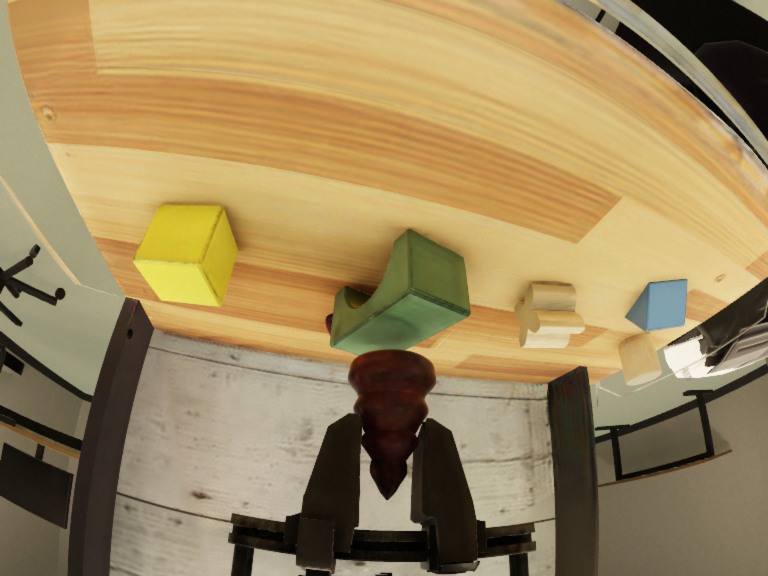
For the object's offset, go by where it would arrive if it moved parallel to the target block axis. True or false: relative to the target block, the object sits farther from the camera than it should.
False
